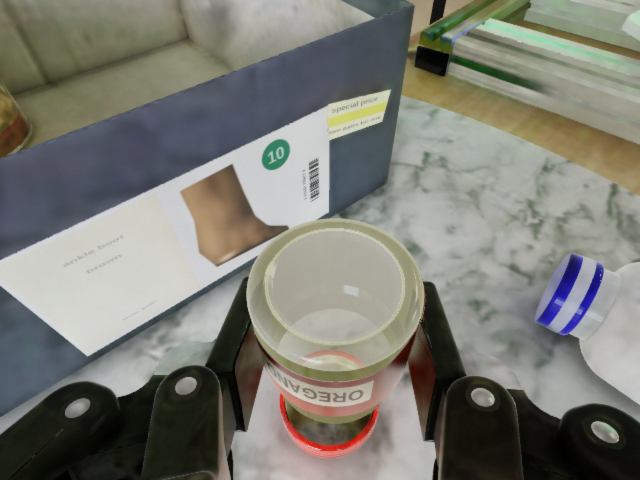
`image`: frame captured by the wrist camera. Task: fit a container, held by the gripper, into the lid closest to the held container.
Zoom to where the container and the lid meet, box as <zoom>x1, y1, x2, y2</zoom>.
<zoom>190, 150, 520, 480</zoom>
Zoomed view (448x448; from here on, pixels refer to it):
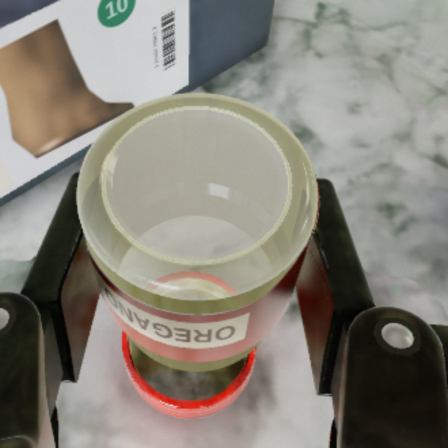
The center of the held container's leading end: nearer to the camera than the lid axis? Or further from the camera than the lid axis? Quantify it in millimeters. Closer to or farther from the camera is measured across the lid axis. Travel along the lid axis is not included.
5 mm nearer
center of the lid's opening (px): (189, 333)
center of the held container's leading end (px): (195, 286)
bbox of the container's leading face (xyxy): [115, 215, 277, 371]
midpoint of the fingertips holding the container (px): (197, 205)
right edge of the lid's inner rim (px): (252, 334)
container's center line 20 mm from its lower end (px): (195, 248)
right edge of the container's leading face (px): (277, 286)
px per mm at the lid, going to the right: 3.1
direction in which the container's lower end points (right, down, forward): [0.03, 0.64, 0.76]
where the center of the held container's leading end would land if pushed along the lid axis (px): (195, 348)
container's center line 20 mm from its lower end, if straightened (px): (196, 249)
